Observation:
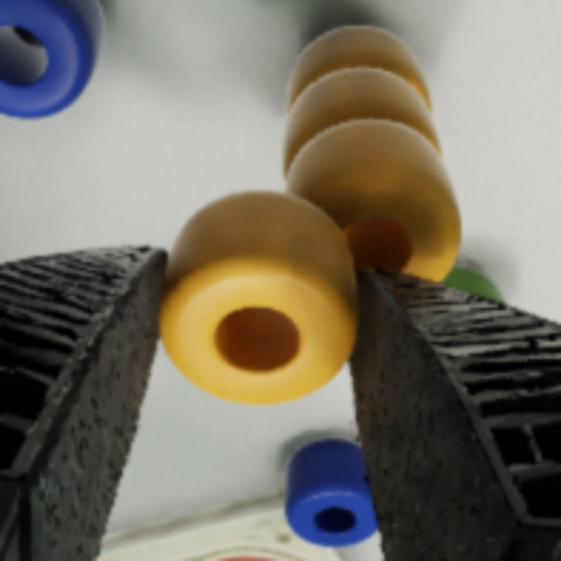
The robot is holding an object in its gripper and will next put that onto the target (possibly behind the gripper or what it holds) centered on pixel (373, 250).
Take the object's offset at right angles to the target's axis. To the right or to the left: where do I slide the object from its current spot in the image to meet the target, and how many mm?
To the right, 17.3 mm

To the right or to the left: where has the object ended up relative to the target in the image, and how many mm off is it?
To the left, 17.3 mm

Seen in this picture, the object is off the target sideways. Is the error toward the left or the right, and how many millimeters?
Toward the left, 17.3 mm
